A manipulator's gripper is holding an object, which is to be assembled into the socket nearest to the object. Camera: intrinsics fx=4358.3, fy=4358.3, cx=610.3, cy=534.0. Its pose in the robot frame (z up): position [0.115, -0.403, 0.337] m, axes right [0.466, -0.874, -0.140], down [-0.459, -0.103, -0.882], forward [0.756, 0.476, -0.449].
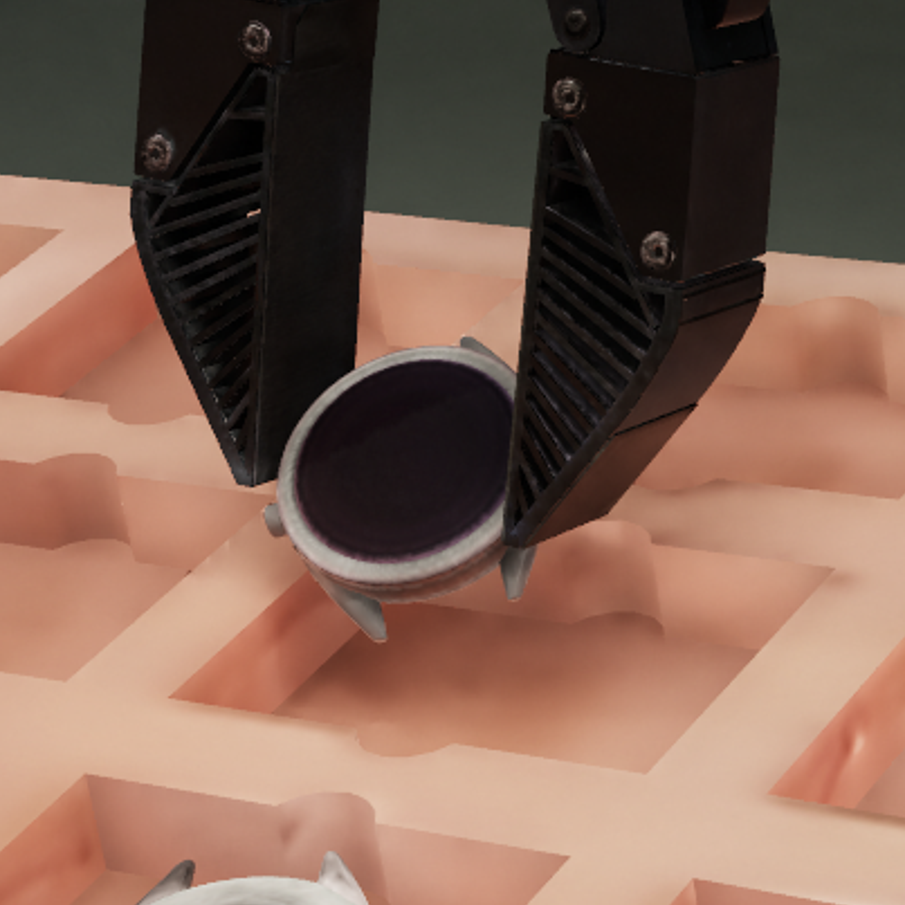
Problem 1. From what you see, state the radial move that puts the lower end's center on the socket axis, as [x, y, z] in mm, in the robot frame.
[-16.2, -19.8, 0.0]
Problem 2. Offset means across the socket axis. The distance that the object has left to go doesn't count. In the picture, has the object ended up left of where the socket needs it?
Yes
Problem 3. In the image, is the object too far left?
Yes
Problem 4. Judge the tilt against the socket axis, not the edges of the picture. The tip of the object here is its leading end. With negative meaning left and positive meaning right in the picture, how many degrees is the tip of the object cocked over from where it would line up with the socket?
12°
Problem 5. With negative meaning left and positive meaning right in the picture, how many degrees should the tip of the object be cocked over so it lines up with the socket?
-12°
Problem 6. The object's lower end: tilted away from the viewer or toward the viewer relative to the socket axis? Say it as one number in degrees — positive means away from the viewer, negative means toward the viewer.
29
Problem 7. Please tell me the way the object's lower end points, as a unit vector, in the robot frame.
[0.51, 0.09, -0.86]
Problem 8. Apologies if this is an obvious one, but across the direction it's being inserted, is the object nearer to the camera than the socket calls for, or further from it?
further
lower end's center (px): [429, 494]
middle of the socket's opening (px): [503, 636]
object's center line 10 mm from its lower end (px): [407, 459]
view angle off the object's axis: 38 deg
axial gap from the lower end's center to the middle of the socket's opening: 12.7 mm
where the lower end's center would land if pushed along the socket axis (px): [442, 569]
